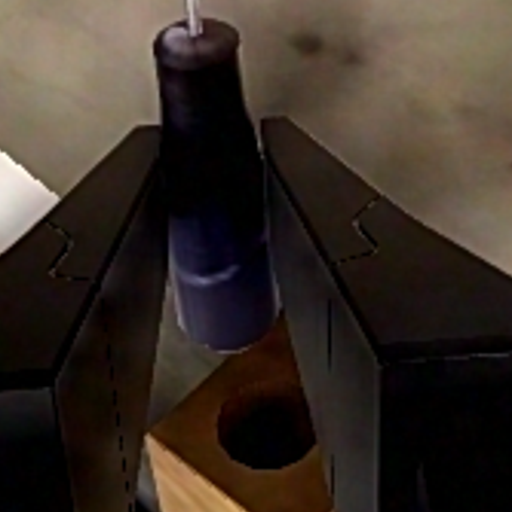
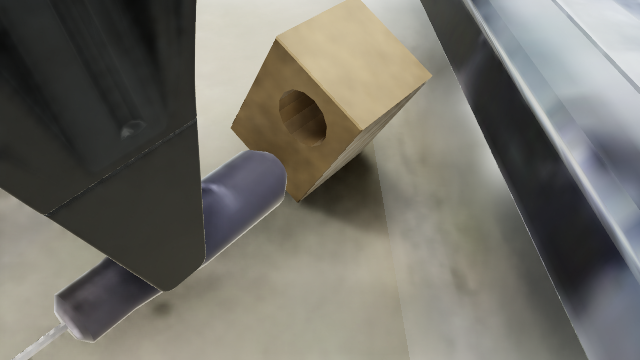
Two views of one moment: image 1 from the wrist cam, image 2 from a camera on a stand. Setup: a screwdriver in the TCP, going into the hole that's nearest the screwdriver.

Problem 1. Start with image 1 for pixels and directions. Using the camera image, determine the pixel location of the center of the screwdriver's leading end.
(230, 329)

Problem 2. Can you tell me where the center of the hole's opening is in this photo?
(269, 422)

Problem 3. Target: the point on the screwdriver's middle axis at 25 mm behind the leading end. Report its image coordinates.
(217, 211)

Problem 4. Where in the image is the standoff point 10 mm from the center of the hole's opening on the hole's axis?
(264, 383)

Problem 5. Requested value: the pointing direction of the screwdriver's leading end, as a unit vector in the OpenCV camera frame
[0.07, 0.85, 0.52]

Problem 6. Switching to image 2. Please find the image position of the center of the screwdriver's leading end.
(273, 168)

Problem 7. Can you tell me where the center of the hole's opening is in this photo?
(302, 118)

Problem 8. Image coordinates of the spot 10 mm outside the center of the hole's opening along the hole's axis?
(277, 135)

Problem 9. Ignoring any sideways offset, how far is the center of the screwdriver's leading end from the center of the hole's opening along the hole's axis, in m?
0.018 m

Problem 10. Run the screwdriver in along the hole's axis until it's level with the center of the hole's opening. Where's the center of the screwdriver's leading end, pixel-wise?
(317, 136)

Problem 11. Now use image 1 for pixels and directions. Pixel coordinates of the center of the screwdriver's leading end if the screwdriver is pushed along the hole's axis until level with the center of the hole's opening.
(241, 401)

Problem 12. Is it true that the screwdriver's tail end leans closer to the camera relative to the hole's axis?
No

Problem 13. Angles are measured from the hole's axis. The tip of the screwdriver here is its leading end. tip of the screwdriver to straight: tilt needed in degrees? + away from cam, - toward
+2°

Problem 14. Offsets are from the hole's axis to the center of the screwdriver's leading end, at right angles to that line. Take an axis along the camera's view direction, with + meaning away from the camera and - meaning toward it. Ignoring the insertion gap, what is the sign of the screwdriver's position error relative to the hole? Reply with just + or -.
+

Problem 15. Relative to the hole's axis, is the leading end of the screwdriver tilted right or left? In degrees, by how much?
1 deg left

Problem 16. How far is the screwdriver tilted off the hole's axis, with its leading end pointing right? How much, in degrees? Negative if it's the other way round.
-1

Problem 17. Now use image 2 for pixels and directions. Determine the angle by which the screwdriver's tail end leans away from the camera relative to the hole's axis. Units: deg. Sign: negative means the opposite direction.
2

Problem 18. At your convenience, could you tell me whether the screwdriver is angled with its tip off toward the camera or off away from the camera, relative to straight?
Toward
